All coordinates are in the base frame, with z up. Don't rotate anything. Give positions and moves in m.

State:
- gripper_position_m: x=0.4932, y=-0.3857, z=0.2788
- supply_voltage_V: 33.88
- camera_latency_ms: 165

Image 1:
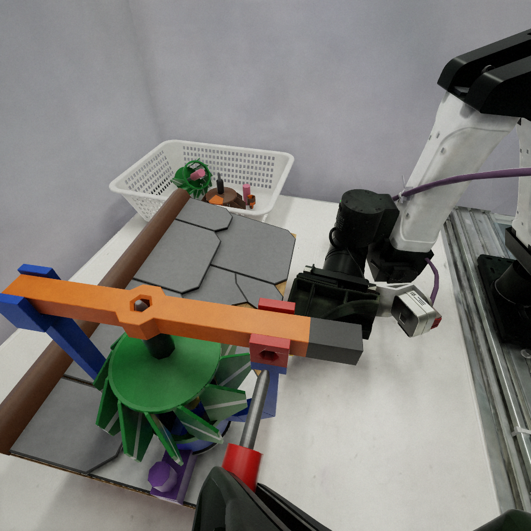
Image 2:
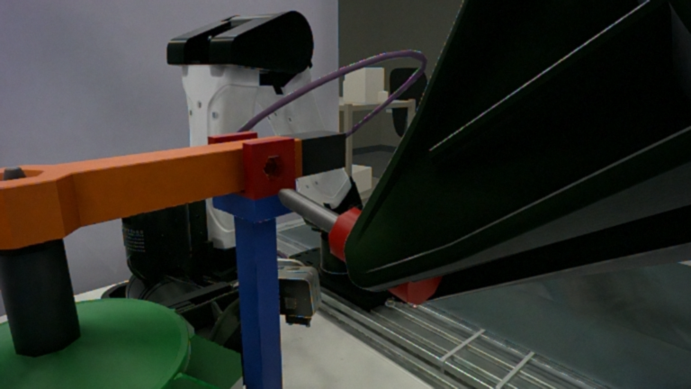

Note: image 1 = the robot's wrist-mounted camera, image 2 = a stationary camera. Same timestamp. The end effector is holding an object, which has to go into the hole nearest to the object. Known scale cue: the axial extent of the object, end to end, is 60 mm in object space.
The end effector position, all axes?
x=0.4932, y=-0.3857, z=0.2788
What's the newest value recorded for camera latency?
165 ms
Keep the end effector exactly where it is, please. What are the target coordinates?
x=0.4932, y=-0.3857, z=0.2788
